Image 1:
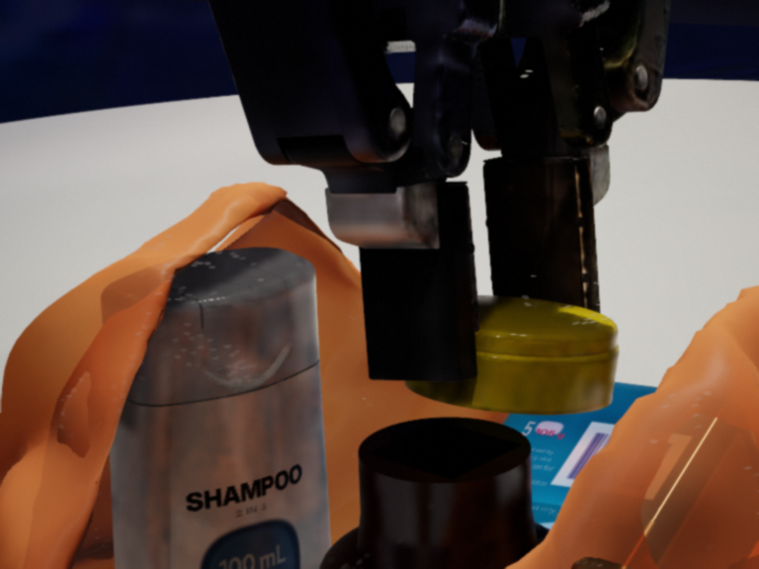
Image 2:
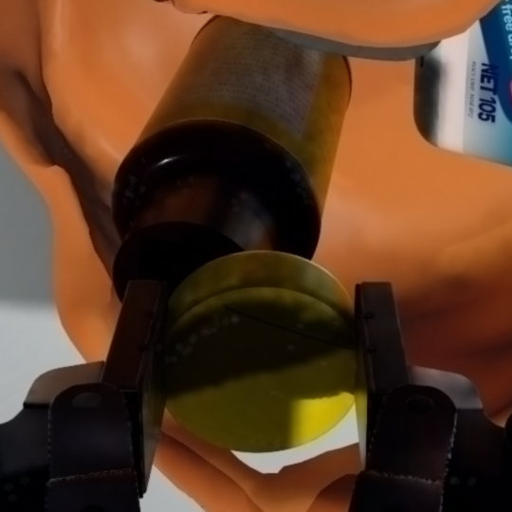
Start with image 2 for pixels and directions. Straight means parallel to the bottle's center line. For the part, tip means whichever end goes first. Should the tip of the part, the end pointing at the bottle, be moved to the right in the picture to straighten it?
Yes
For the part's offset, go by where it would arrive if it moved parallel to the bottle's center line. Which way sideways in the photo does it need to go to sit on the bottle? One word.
left
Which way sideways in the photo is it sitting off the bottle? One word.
right
